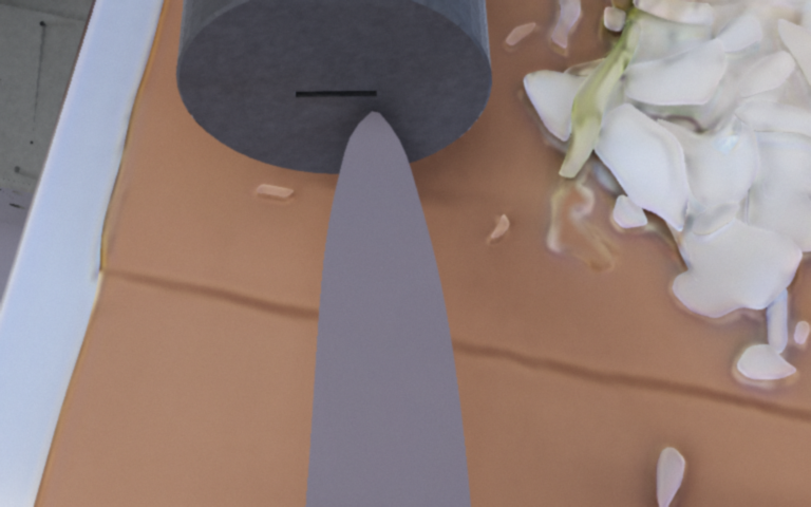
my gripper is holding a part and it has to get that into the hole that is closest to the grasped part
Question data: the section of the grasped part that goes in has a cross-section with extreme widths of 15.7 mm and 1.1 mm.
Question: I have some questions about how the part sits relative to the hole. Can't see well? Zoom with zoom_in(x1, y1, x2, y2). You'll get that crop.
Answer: zoom_in(140, 0, 520, 380)
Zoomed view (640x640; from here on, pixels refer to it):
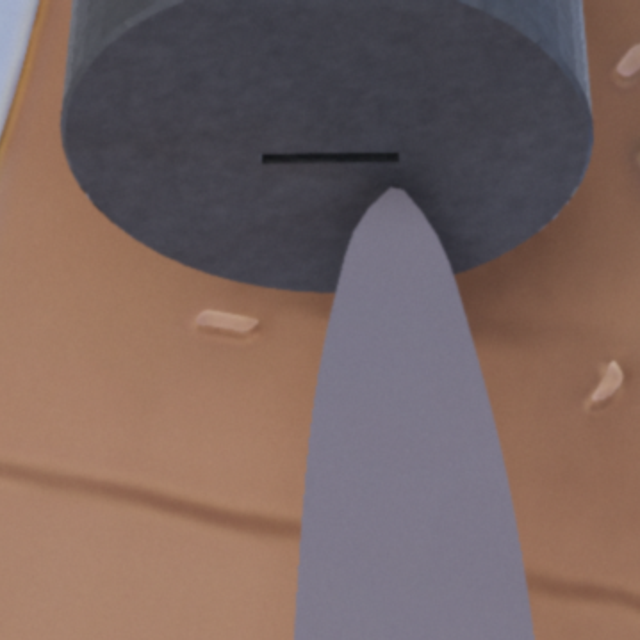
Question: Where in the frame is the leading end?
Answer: (395, 190)
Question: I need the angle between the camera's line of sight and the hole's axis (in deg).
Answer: 54°
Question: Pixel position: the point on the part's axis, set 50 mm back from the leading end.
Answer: (402, 468)
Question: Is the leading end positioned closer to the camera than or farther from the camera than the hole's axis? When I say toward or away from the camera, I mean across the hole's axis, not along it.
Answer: Farther
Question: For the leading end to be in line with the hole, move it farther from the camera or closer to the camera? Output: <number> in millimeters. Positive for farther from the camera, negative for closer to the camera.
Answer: -6.1
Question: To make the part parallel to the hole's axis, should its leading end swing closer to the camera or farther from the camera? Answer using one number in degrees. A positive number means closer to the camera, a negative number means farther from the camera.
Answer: +21
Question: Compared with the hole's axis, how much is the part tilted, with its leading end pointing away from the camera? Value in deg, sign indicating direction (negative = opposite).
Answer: +21
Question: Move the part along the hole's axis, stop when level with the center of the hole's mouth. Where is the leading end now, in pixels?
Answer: (395, 187)
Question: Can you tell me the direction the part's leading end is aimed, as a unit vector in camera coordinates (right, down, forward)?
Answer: [-0.04, -0.67, 0.74]
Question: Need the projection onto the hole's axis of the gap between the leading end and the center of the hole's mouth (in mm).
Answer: 0.5 mm
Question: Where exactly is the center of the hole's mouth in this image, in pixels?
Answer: (330, 157)
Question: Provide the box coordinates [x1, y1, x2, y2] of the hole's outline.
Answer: [260, 152, 398, 163]
